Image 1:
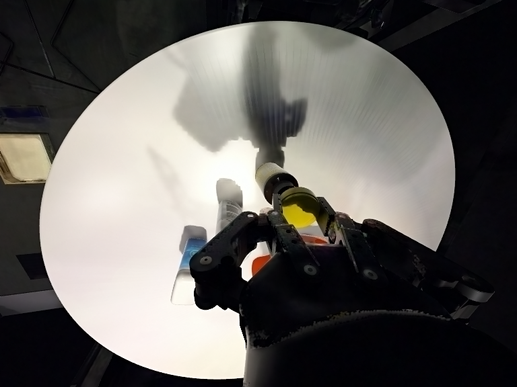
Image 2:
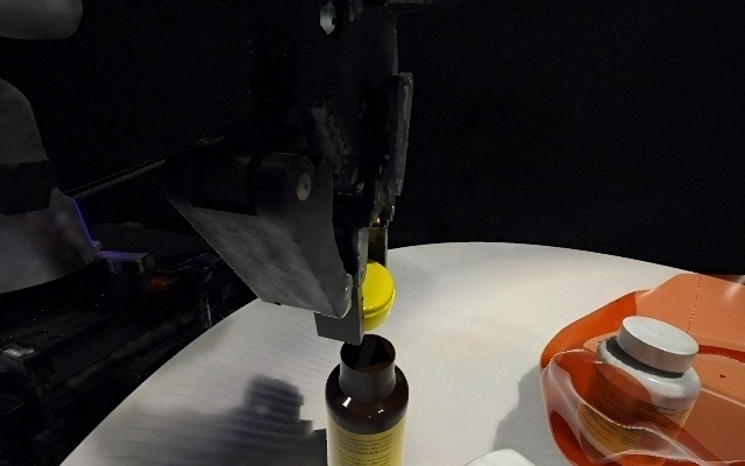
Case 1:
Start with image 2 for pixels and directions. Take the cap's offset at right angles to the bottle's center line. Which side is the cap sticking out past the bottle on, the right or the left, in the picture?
left

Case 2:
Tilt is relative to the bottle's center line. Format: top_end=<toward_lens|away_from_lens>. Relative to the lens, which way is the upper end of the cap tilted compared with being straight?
top_end=toward_lens

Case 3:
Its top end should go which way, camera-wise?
Away from the camera.

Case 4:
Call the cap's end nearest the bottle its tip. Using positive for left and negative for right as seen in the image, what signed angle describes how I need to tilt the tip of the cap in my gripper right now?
-6°

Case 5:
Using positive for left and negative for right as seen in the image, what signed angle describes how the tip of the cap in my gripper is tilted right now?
6°
